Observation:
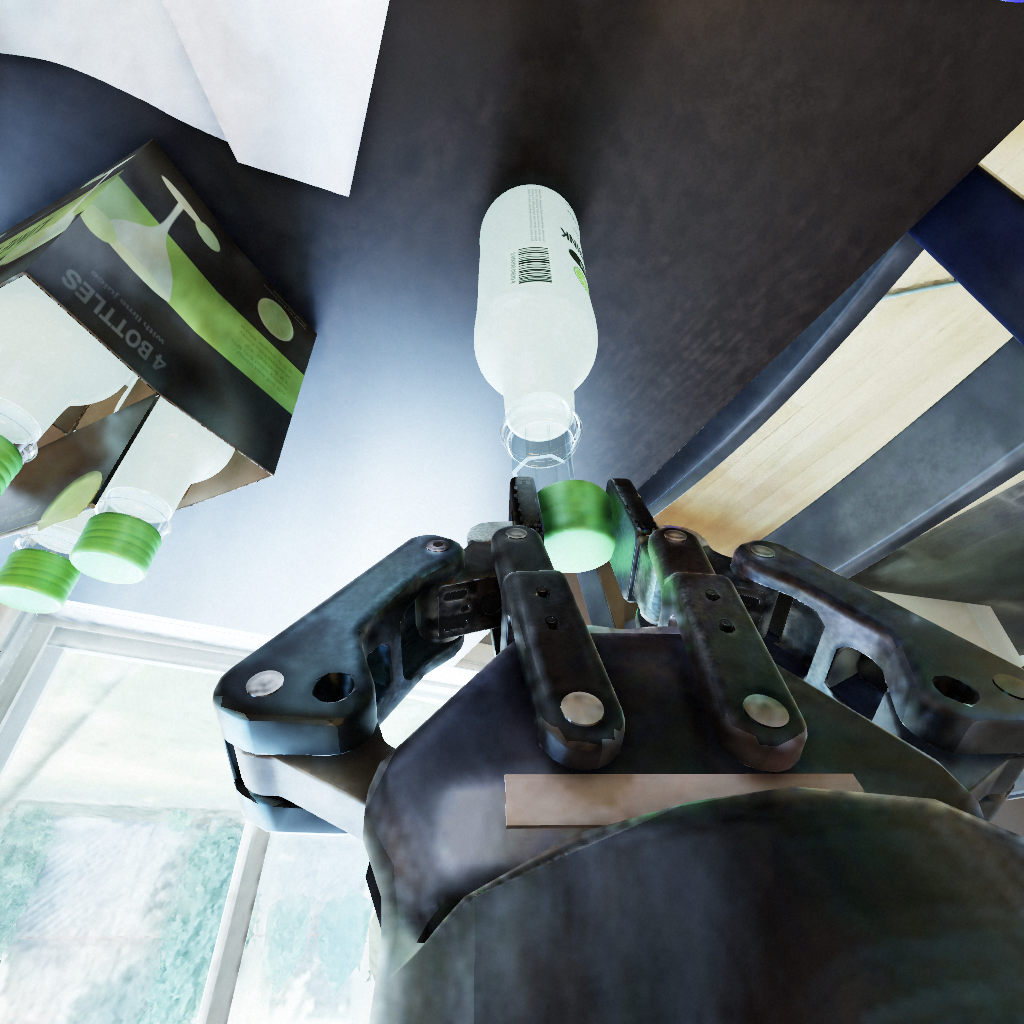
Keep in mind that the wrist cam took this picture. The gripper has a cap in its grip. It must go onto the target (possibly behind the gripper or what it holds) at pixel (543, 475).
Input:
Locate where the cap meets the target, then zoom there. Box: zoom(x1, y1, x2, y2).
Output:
zoom(490, 400, 660, 570)
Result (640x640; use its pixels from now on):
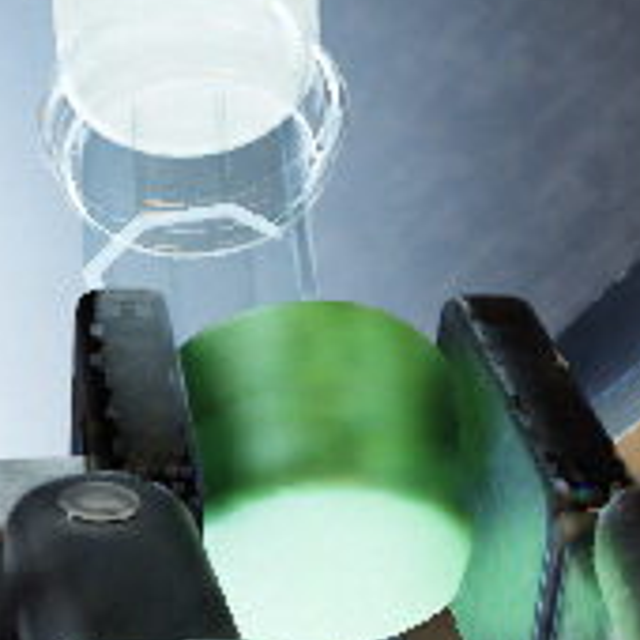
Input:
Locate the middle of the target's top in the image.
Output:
[202, 285]
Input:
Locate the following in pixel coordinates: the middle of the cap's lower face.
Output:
[299, 395]
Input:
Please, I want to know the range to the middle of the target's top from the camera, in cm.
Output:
17.7 cm
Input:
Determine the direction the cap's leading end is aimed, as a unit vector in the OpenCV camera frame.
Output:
[-0.02, -0.79, 0.61]
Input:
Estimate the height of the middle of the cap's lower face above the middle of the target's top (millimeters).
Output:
10 mm
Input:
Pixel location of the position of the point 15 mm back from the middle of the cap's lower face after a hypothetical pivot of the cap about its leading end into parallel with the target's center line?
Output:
[313, 545]
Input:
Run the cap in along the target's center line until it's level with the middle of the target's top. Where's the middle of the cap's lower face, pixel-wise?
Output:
[290, 302]
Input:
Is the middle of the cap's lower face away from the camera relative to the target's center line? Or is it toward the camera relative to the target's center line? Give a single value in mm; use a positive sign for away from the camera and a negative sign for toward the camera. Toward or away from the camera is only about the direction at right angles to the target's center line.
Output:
3
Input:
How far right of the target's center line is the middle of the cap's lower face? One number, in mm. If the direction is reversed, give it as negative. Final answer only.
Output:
7
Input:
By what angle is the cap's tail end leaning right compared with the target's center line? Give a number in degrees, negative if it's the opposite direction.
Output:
0
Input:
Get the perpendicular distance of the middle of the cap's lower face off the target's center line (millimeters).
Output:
8 mm
